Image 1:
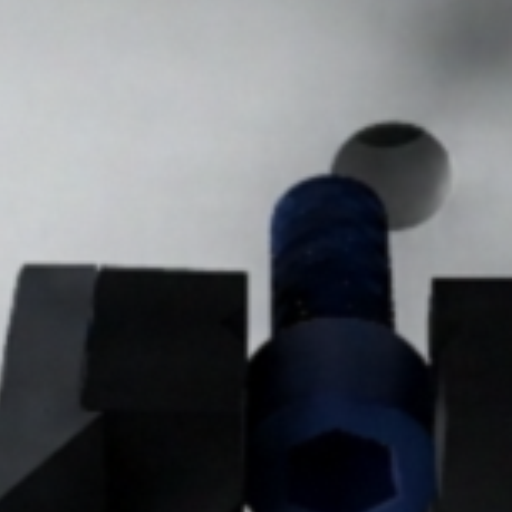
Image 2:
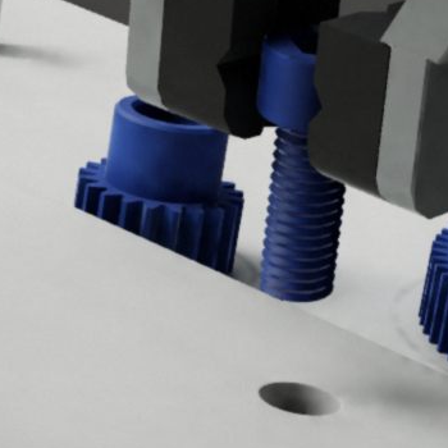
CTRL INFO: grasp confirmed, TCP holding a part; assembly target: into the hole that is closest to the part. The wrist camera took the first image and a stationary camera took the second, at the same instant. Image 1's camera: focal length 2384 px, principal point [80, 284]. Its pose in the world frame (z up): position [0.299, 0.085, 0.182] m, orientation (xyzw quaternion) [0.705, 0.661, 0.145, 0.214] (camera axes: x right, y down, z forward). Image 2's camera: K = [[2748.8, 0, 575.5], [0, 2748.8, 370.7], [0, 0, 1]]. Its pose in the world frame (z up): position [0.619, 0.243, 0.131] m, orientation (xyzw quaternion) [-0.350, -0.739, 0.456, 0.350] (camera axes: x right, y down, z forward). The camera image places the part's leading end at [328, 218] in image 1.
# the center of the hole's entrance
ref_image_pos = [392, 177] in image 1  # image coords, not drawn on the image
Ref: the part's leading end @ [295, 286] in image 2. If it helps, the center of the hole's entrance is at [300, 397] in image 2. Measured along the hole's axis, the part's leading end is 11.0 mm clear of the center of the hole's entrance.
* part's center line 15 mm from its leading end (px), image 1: [333, 345]
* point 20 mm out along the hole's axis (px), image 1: [402, 310]
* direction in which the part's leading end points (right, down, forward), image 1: [0.06, -0.58, 0.81]
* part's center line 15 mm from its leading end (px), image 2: [310, 160]
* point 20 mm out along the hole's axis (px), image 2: [331, 227]
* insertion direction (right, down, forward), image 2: [-0.20, 0.92, 0.34]
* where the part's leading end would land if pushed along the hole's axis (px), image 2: [279, 378]
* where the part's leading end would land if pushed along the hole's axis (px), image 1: [326, 150]
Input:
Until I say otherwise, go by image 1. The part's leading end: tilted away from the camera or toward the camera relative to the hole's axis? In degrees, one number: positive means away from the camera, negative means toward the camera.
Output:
-6
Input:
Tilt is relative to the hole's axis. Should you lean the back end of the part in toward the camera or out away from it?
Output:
toward
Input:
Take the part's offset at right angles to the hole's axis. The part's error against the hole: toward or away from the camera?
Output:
Toward
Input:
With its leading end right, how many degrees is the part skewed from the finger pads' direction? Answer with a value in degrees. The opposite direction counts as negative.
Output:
-1
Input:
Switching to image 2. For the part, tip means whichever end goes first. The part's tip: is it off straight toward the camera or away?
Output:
Away, by 5°.
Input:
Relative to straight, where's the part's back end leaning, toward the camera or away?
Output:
It's leaning toward the camera.
